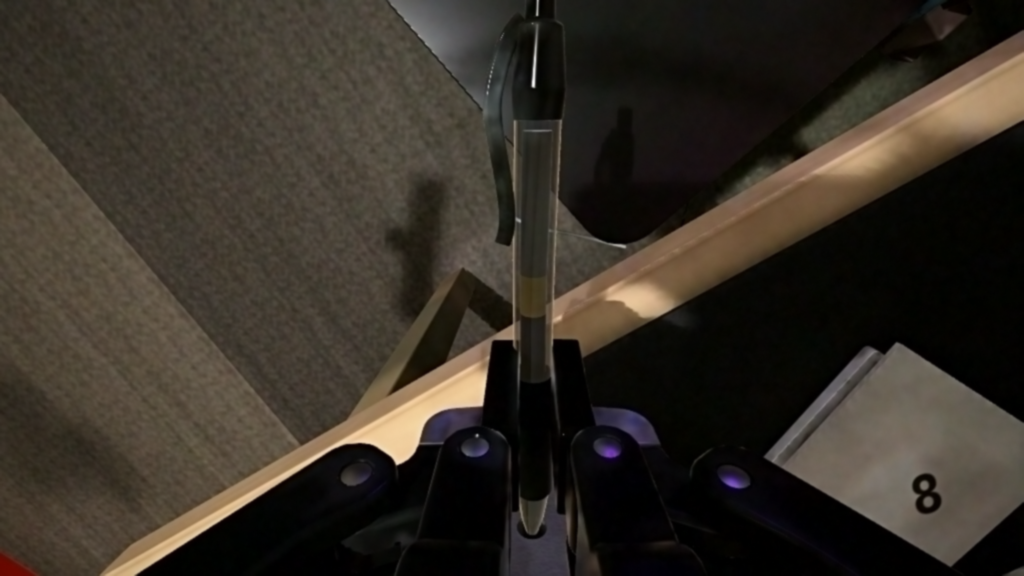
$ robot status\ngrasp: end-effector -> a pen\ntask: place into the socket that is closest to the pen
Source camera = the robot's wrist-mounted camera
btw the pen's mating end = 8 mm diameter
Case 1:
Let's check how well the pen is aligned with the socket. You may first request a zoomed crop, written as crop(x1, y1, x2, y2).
crop(440, 376, 640, 576)
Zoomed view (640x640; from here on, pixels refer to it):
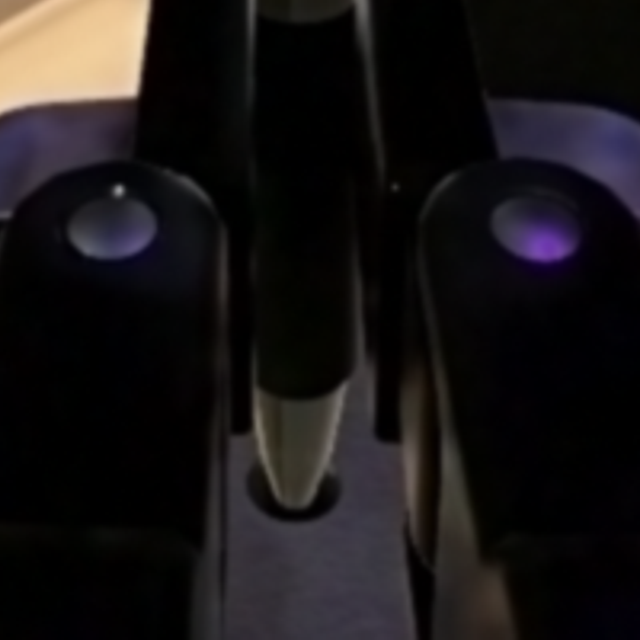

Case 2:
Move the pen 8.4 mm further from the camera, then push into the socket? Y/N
No. Tilt the pen's back end 6 degrees further from the camera, pivoting on its leading end. Then make that move, and slide it straight in.
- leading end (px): [294, 492]
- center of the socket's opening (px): [293, 484]
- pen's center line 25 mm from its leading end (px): [298, 285]
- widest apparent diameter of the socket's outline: 96 px
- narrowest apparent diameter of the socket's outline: 74 px
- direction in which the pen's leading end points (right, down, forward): [0.01, 0.93, 0.37]
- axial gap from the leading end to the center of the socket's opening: 7.0 mm
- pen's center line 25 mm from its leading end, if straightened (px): [299, 264]
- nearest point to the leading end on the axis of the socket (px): [294, 426]
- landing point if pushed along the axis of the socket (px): [293, 552]
